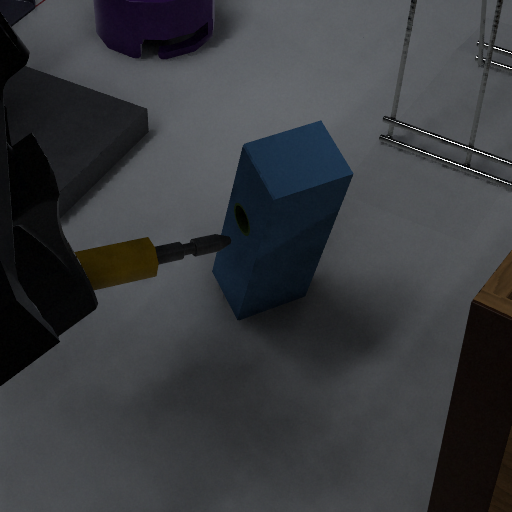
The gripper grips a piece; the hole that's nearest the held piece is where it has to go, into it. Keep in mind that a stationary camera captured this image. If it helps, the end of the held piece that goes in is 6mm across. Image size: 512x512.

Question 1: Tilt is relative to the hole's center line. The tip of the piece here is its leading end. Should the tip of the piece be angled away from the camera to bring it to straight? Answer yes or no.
no
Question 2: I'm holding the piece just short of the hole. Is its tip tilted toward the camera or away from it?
Away from the camera.
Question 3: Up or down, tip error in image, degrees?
Down 6°
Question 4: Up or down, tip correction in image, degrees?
Up 6°
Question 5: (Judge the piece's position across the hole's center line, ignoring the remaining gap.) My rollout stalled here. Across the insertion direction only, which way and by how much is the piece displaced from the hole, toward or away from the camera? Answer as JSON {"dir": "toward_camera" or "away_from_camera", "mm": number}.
{"dir": "toward_camera", "mm": 6.2}
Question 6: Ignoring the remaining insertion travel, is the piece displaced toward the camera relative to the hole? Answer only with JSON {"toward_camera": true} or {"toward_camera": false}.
{"toward_camera": true}
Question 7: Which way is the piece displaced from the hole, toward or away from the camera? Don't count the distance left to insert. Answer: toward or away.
toward
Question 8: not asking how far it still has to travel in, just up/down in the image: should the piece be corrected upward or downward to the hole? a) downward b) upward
b
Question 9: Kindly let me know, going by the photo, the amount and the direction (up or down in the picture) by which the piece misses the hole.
Down, 5.3 mm
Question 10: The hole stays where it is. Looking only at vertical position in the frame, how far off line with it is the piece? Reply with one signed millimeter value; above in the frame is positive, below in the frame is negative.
-5.3 mm
